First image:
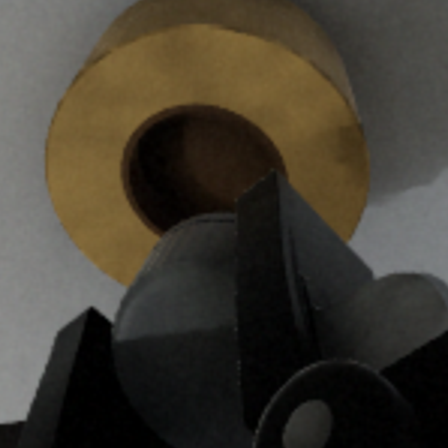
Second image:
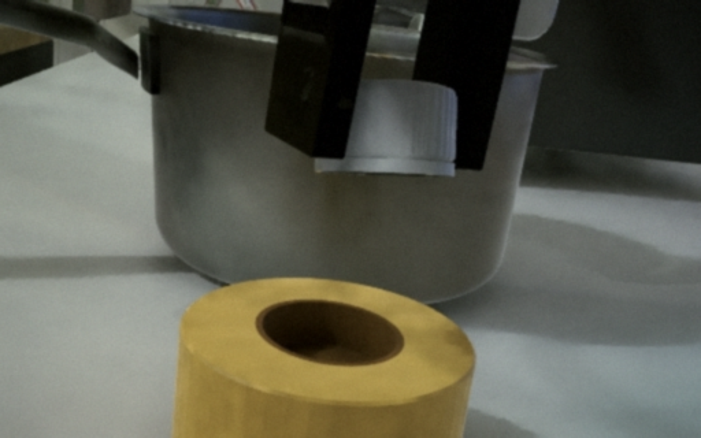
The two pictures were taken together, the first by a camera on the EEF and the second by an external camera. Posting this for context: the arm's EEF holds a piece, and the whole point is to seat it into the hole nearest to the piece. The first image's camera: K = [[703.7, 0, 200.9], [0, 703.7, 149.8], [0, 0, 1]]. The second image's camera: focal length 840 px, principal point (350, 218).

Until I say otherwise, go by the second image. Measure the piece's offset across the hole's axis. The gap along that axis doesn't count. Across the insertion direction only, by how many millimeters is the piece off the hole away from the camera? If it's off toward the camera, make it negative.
-1.2 mm

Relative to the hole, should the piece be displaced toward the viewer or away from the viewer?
Away from the viewer

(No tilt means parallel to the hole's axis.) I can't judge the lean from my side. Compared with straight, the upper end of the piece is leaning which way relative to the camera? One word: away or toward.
away

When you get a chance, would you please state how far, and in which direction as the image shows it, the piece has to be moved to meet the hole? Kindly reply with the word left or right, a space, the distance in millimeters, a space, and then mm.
left 6.7 mm

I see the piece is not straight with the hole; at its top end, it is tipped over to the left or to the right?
It is tipped to the left.

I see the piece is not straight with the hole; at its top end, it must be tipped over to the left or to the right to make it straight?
It must be tipped to the right.

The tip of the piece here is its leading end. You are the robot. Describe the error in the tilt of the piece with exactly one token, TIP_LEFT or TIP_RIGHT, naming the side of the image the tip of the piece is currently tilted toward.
TIP_RIGHT
